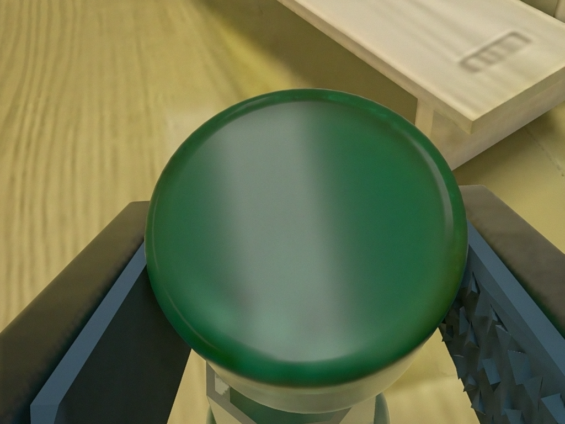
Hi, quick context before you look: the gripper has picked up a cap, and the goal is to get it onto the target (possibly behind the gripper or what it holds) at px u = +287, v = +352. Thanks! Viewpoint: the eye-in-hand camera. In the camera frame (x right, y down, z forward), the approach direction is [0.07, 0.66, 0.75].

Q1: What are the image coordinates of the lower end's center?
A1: (309, 285)
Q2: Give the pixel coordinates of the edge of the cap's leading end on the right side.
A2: (432, 273)
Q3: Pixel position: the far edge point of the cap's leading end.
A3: (297, 176)
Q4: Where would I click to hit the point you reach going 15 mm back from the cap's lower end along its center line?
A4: (305, 245)
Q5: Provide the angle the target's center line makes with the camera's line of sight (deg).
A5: 29
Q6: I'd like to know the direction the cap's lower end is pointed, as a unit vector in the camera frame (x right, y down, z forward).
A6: [0.06, 0.42, 0.91]
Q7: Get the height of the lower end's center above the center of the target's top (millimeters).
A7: 19.0
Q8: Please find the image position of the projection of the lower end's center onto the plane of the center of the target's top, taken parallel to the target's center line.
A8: (313, 353)
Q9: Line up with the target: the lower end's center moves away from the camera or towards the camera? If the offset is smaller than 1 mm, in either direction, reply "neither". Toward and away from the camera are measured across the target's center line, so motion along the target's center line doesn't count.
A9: neither
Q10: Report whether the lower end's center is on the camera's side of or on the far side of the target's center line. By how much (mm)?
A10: 0.6 mm to the camera's side
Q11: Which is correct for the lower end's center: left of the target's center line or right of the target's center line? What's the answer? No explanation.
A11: Right
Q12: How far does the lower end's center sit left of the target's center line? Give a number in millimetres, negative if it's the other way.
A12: -4.2
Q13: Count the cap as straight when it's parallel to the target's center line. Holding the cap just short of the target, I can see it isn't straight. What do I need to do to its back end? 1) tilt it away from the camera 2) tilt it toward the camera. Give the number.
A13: 1
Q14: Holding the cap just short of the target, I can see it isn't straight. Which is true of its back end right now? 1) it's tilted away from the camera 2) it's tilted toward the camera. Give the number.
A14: 2
